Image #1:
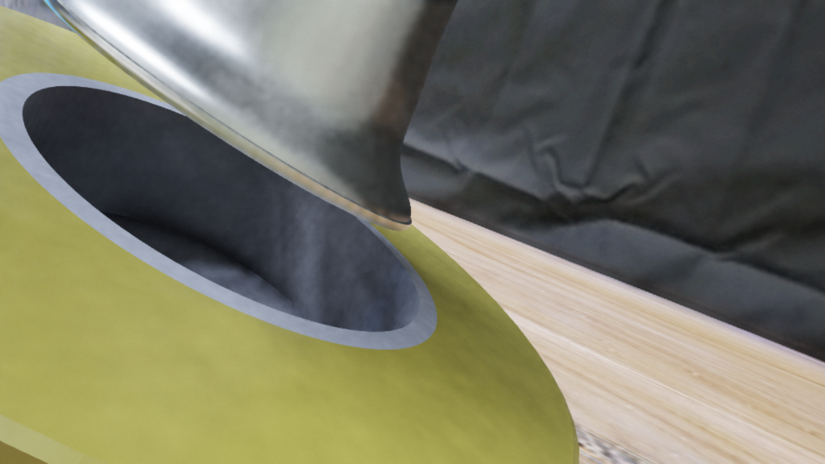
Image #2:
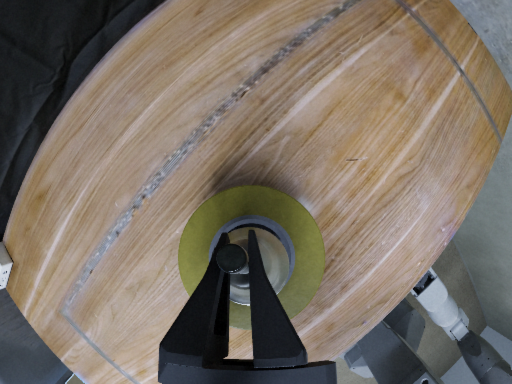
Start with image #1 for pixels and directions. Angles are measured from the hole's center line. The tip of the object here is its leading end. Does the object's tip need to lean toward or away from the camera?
It needs to lean away from the camera.
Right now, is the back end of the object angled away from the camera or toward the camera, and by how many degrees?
Away from the camera, 5 degrees
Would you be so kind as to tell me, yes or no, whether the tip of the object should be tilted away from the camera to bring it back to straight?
Yes
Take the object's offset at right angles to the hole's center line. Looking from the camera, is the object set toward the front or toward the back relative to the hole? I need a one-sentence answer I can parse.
It is set toward the back.
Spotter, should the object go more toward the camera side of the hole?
Yes
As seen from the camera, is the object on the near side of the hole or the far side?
far
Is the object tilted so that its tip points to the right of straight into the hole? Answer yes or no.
no
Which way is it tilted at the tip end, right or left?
left
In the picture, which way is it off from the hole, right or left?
left
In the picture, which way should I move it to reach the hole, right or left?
right
